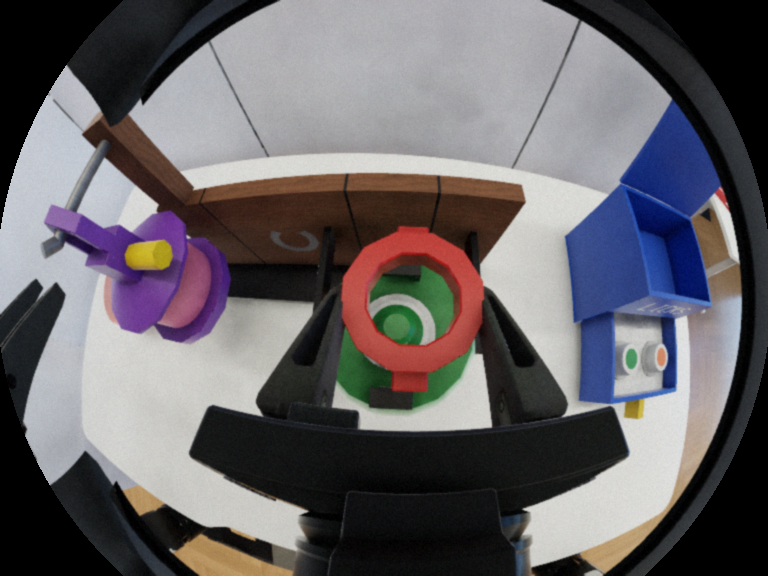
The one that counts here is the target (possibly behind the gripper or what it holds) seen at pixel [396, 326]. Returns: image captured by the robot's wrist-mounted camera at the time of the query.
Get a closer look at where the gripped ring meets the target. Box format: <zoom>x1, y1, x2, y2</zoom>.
<zoom>330, 180, 560, 410</zoom>
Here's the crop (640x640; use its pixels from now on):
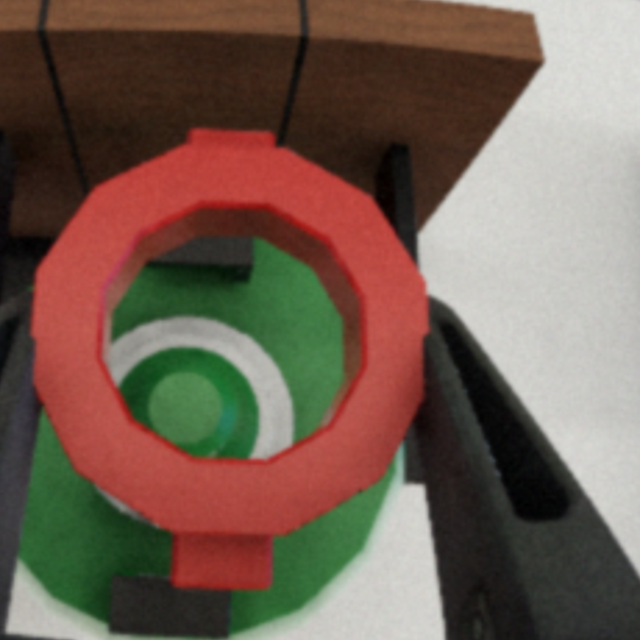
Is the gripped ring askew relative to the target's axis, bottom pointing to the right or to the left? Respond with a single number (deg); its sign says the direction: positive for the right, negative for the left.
0
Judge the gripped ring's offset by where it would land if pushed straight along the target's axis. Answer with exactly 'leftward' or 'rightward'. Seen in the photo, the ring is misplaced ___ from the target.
rightward
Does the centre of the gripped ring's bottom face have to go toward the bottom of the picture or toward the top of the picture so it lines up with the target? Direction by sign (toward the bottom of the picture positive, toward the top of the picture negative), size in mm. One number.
7
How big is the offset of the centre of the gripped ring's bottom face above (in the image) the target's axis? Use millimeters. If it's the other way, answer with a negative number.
7
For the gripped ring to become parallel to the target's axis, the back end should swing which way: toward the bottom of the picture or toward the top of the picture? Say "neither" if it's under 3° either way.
neither
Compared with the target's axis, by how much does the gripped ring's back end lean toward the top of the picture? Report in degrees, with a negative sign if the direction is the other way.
0
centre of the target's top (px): (185,407)
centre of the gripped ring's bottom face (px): (227,347)
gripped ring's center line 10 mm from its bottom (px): (232,333)
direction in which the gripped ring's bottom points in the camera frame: [0.03, 0.28, 0.96]
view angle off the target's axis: 9°
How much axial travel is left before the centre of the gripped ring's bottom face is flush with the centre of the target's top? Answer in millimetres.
Can't tell exactly from nearly end-on: probably 16 to 32 mm. A side view would settle it.
